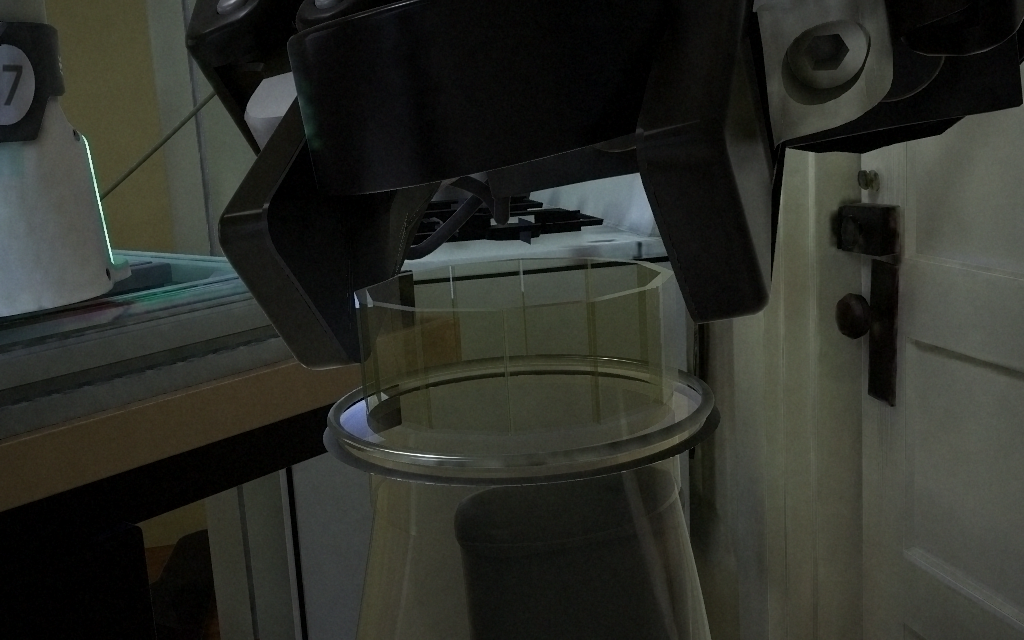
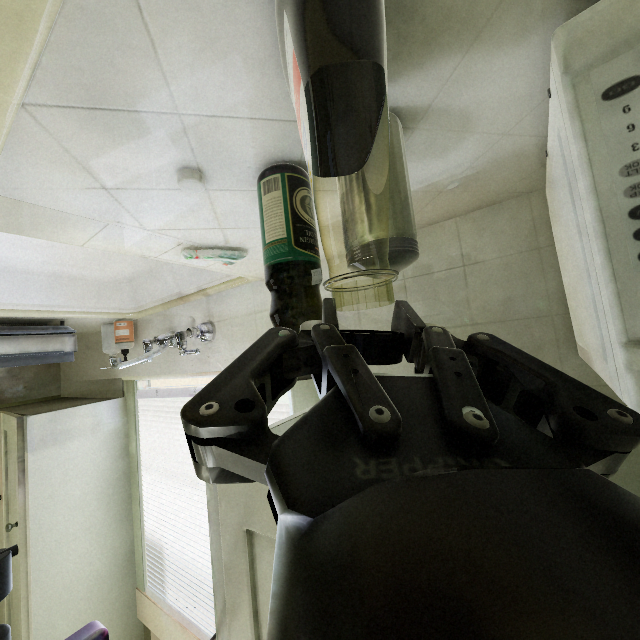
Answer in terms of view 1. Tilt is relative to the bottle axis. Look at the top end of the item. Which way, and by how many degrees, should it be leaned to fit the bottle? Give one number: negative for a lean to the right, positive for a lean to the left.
-10°
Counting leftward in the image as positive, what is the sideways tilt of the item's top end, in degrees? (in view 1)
10°
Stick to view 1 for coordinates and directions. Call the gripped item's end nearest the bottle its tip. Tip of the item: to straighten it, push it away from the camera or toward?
Toward
